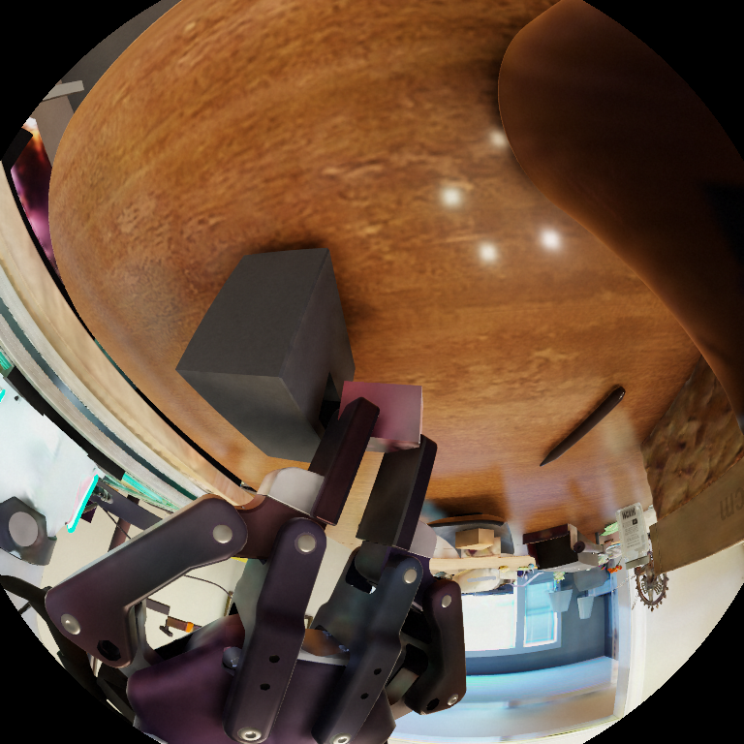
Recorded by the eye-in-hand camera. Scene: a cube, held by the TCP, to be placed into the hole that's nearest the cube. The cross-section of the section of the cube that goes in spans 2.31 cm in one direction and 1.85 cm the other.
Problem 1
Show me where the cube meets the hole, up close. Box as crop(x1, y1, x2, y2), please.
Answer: crop(270, 300, 460, 490)
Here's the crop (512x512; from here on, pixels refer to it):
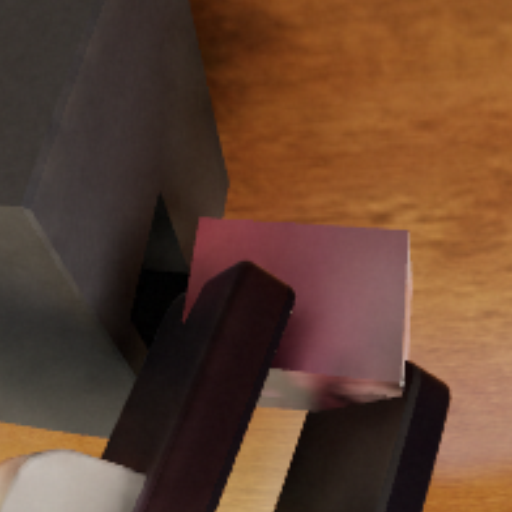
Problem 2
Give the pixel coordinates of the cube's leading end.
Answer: [207, 317]
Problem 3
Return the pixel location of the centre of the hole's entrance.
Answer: [163, 292]
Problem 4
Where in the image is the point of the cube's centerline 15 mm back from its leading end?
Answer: [320, 324]
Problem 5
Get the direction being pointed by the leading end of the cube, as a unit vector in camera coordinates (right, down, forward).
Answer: [-0.99, -0.04, 0.16]
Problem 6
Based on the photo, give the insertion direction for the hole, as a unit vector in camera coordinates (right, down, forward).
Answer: [-0.99, -0.05, 0.14]
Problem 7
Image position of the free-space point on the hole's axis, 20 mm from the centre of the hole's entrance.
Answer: [301, 303]
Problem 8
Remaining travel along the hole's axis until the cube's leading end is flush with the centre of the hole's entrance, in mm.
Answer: 8 mm
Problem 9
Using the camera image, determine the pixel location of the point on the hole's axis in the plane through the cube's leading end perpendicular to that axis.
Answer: [220, 297]
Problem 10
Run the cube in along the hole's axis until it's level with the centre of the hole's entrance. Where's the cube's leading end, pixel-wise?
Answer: [146, 311]
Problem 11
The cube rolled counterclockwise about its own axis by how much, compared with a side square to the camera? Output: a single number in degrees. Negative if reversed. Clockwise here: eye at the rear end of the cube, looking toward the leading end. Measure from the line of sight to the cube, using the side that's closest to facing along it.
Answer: -19
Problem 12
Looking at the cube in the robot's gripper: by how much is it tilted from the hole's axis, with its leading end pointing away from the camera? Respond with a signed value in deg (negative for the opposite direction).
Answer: 1
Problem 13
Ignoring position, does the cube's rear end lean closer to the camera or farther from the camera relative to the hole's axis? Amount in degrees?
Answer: 1° closer
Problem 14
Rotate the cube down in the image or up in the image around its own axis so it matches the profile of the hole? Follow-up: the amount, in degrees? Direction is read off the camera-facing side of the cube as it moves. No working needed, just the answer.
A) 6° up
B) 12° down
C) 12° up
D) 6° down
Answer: A
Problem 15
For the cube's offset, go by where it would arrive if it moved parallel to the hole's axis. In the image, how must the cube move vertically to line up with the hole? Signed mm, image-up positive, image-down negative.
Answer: +3 mm
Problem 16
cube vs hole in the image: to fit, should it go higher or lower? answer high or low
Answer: high
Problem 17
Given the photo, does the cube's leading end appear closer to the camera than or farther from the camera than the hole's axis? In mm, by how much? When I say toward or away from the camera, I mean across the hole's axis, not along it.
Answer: 8 mm closer
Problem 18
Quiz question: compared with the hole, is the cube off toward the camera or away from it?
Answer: Toward it
